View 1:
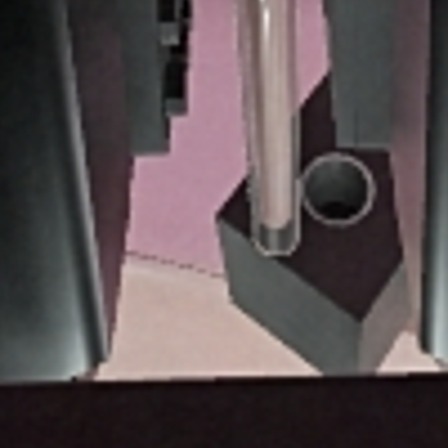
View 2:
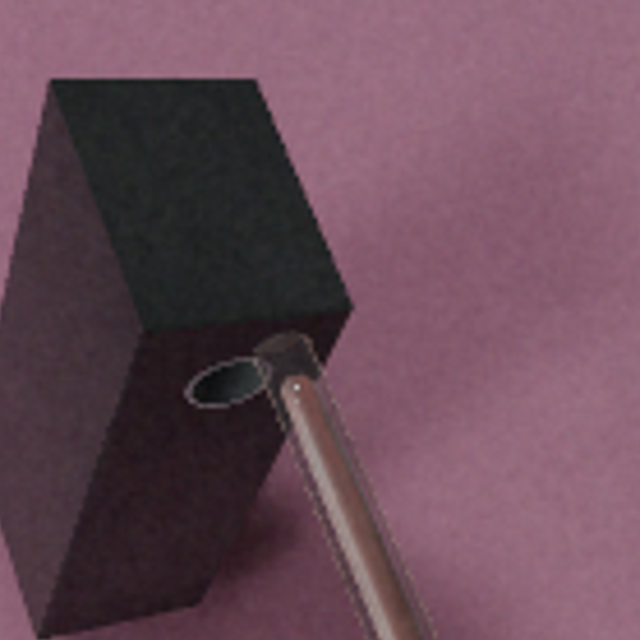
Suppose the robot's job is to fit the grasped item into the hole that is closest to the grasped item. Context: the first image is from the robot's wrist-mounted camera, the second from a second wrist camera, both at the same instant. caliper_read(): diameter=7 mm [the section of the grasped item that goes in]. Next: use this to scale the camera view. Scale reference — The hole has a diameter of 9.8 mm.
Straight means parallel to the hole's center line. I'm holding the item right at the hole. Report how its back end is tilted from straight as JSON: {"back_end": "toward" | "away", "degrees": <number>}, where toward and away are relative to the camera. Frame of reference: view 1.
{"back_end": "away", "degrees": 7}
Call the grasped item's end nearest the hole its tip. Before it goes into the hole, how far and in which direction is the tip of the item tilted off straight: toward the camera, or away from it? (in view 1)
7° toward the camera
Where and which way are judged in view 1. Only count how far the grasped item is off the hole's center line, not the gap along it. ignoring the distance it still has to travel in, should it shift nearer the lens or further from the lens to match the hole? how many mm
further from the lens, 8.0 mm
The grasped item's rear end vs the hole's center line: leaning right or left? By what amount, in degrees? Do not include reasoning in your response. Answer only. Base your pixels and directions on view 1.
1° right
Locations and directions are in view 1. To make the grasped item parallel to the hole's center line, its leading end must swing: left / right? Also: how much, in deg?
1° right
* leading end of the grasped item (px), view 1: (276, 237)
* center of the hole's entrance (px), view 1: (337, 189)
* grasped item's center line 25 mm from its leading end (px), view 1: (271, 137)
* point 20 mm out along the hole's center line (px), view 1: (337, 125)
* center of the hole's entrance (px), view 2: (230, 383)
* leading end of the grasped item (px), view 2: (279, 343)
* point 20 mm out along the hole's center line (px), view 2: (284, 520)
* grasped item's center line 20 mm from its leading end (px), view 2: (340, 490)
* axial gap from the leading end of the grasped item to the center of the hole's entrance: 2.3 mm
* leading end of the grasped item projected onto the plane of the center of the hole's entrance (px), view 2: (272, 327)
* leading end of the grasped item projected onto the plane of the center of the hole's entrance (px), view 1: (277, 243)
